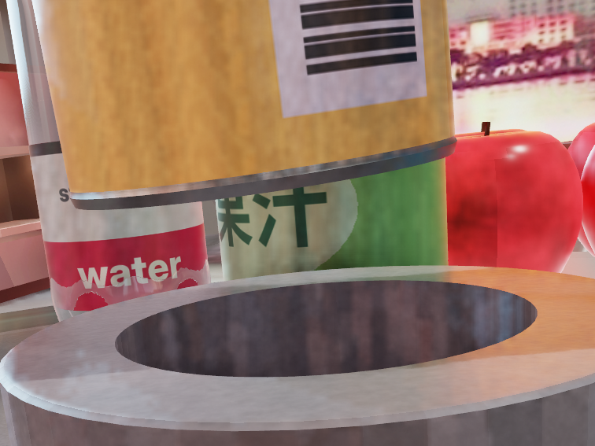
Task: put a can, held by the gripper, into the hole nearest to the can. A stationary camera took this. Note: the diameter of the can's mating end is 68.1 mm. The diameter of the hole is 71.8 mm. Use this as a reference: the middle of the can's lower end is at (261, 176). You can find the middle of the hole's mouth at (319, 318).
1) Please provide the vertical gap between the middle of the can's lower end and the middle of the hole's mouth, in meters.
0.025
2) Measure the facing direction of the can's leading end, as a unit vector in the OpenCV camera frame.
[0.14, 0.95, 0.29]
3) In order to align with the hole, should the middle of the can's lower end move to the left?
no
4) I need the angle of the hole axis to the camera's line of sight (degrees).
77.8
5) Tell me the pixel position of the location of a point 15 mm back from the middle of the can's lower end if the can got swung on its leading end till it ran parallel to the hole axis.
(253, 89)
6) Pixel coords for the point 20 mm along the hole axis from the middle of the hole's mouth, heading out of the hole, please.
(311, 202)
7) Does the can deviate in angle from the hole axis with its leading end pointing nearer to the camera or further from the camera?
further
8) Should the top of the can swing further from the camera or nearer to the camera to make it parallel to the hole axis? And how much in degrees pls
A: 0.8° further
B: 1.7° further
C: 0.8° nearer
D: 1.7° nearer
B
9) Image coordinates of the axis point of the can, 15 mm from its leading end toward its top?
(249, 89)
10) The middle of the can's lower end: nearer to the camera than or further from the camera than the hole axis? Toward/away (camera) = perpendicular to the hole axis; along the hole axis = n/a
further
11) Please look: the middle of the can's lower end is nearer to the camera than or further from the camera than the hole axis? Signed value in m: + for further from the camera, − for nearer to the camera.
0.009
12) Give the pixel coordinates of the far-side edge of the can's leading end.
(264, 165)
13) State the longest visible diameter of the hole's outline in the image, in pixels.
423
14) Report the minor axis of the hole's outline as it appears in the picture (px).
92
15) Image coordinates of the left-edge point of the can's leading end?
(77, 203)
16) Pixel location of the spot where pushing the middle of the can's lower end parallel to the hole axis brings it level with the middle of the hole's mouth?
(272, 311)
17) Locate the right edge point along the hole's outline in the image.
(528, 300)
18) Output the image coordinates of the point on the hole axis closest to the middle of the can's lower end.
(309, 174)
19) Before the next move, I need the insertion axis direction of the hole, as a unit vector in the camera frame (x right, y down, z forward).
[0.10, 0.96, 0.27]
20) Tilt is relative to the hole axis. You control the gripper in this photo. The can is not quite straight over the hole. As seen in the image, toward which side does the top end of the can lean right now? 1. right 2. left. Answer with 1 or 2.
2
